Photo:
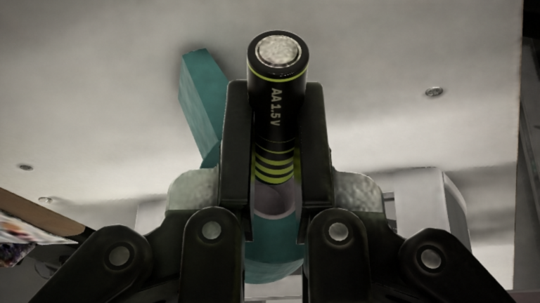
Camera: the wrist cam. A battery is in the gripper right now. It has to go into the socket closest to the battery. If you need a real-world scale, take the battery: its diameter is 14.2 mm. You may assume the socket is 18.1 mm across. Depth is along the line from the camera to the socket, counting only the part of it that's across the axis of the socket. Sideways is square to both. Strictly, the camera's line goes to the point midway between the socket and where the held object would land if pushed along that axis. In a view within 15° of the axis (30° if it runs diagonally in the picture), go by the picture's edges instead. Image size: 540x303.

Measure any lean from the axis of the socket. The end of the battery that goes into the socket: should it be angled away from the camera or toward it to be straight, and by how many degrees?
Away from the camera, 2°

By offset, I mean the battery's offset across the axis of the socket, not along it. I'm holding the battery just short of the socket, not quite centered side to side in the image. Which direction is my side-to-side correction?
Rightward.

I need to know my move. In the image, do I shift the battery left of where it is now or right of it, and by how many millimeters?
Right of it, 2.8 mm

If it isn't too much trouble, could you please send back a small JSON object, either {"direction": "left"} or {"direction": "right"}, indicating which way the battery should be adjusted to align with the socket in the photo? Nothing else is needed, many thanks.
{"direction": "right"}

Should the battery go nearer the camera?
No

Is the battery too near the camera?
Yes

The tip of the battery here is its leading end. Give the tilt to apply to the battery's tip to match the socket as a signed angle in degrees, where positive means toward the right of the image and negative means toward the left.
-13°

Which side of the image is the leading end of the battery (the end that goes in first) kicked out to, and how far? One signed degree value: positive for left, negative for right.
-13°
